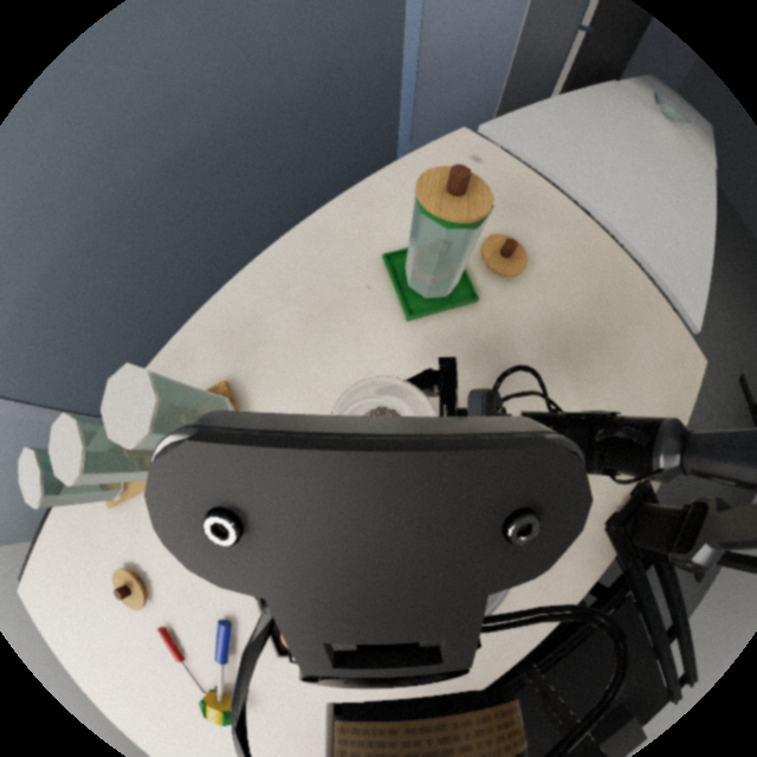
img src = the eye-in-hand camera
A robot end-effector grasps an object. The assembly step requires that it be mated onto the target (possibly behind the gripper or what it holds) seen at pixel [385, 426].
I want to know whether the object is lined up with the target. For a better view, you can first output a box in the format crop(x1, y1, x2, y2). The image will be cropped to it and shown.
crop(280, 360, 440, 520)
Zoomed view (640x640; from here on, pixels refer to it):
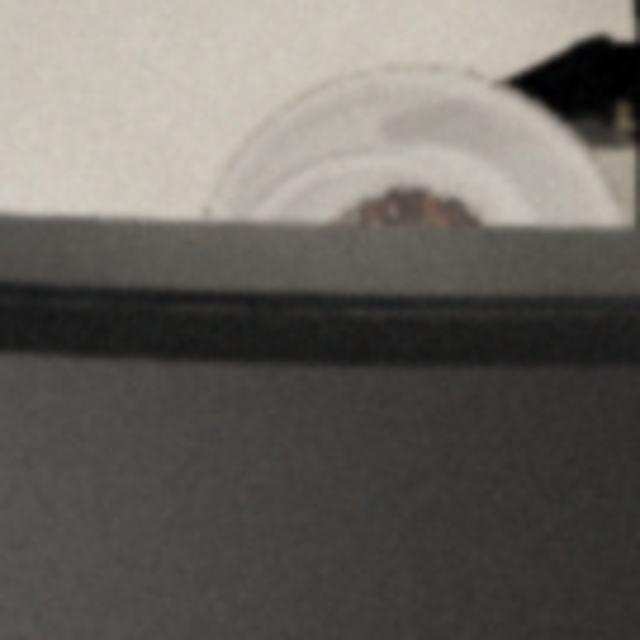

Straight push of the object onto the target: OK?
Not yet. Tilt the object's upper end 4° left and 9° up in the image, pivoting on its bottom. Shift the object 8 mm right and 5 mm up in the image. Then slide it straight on.

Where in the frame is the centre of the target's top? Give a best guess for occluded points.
[421, 267]

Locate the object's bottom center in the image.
[369, 294]

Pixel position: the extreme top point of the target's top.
[420, 143]

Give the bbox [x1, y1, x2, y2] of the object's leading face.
[221, 147, 517, 437]

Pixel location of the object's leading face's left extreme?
[221, 294]

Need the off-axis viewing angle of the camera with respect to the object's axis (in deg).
7°

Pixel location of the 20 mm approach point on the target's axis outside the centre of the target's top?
[424, 260]

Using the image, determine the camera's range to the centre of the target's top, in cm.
20.4 cm

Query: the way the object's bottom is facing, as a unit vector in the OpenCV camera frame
[-0.06, 0.06, 1.00]

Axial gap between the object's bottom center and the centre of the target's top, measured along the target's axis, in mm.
Can't tell exactly from nearly end-on: about 1 to 22 mm. A side view would help.

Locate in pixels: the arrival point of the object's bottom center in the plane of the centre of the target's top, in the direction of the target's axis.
[370, 295]
